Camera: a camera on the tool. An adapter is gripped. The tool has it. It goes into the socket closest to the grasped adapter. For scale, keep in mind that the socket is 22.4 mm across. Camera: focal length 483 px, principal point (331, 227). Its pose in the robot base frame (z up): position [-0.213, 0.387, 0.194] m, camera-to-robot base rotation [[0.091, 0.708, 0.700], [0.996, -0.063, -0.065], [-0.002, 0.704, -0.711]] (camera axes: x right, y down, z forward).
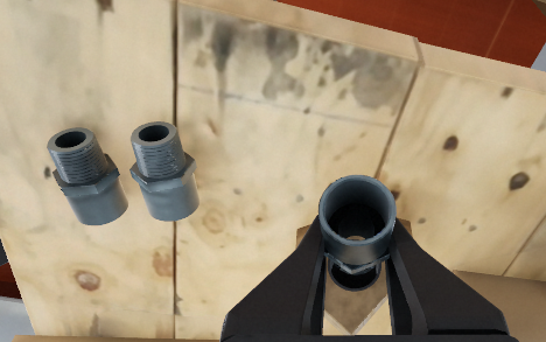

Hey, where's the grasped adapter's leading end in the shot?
(355, 250)
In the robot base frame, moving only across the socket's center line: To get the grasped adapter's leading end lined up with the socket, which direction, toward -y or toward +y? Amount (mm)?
0 mm
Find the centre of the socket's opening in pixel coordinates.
(354, 264)
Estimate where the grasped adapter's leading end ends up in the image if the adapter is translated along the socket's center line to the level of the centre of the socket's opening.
(354, 270)
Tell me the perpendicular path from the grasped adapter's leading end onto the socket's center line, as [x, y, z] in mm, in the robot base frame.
[-1.1, 0.3, -2.5]
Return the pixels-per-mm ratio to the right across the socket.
2.2
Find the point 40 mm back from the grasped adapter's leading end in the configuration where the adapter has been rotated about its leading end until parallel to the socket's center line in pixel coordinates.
(358, 213)
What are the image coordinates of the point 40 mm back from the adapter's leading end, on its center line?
(357, 211)
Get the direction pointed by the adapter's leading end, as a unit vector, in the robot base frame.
[0.92, -0.05, -0.40]
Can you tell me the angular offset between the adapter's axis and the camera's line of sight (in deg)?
19 deg
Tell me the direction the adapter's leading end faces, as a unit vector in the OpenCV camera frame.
[0.03, 0.37, 0.93]
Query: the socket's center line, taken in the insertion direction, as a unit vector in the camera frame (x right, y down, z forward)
[0.02, 0.36, 0.93]
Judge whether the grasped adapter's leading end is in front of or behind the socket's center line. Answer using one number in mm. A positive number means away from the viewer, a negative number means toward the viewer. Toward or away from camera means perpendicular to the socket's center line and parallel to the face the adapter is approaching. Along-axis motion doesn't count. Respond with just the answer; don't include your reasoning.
-3
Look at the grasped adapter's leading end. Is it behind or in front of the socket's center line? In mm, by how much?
in front, 3 mm
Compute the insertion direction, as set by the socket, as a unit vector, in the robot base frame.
[0.91, -0.06, -0.41]
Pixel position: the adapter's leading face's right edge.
(380, 252)
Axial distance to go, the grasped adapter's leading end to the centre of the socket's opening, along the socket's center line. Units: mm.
29 mm
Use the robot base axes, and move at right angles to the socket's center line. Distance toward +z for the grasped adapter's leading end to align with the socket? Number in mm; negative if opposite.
-2
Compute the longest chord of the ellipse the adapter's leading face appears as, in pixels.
51 px
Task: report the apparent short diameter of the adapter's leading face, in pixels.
48 px
